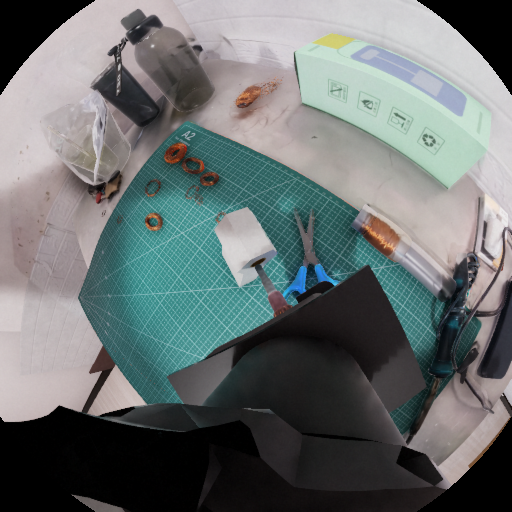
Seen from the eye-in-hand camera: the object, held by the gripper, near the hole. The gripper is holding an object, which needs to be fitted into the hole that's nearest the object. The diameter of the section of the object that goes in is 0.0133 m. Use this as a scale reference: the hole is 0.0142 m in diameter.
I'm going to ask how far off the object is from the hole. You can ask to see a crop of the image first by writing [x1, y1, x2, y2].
[200, 220, 300, 320]
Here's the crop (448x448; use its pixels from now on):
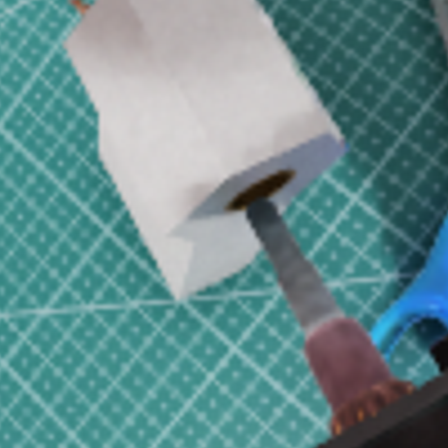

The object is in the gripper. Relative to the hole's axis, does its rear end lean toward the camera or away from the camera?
toward

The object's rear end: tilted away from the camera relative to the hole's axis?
no
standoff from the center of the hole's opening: 1.9 mm
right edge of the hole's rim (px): [291, 173]
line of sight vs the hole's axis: 76°
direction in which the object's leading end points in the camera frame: [-0.44, -0.78, 0.45]

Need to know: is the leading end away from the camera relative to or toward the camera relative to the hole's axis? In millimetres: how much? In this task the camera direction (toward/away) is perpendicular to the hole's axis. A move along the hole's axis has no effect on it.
Hard to tell from this view: somewhere between 2.0 mm toward and 14.0 mm away. I'd look again from closer, or from another side.
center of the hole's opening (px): [260, 191]
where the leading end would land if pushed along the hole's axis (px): [252, 196]
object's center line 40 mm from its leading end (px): [350, 372]
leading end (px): [257, 204]
